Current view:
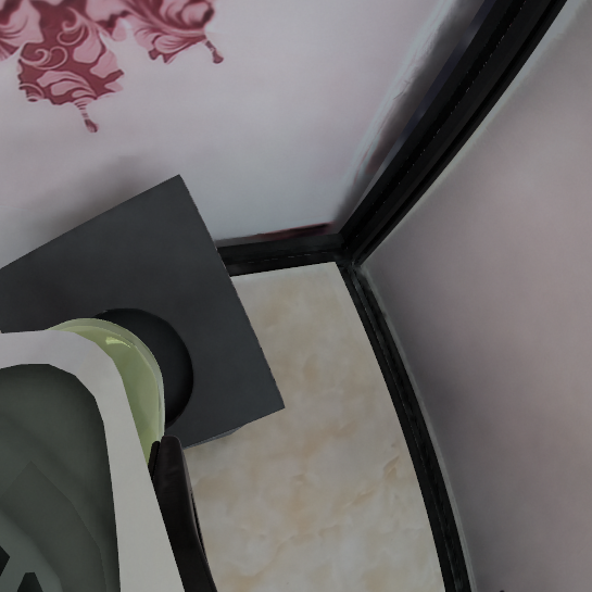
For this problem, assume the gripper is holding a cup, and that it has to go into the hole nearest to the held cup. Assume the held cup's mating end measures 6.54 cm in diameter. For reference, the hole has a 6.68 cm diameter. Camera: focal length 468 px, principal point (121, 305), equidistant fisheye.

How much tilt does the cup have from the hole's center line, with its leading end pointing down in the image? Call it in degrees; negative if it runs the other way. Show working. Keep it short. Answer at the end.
Leading end at (94, 383)
10 mm back along its center line: (88, 393)
If it were straight, that would be at (87, 389)
The difference has a component of 4.6 px down in the image
At about 2.27 px/mm, that's 4.6 / 2.27 = 2.0 mm
Its rear end leans asin(2.0 / 10) = 12° that way, so its leading end points up in the image
Answer: -12
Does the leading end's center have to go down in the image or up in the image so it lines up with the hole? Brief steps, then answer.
Leading end at (94, 383), hole at (126, 375)
Gap along the axis ≈ 27.0 mm
Pushed straight in, it lands at (111, 371)
Its miss has a component of 2.8 px up in the image
Scale that way ≈ 1.96 px/mm
Offset = 2.8 / 1.96 = 1.4 mm
Answer: Down
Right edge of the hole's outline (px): (194, 378)
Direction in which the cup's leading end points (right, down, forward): [0.22, -0.27, 0.94]
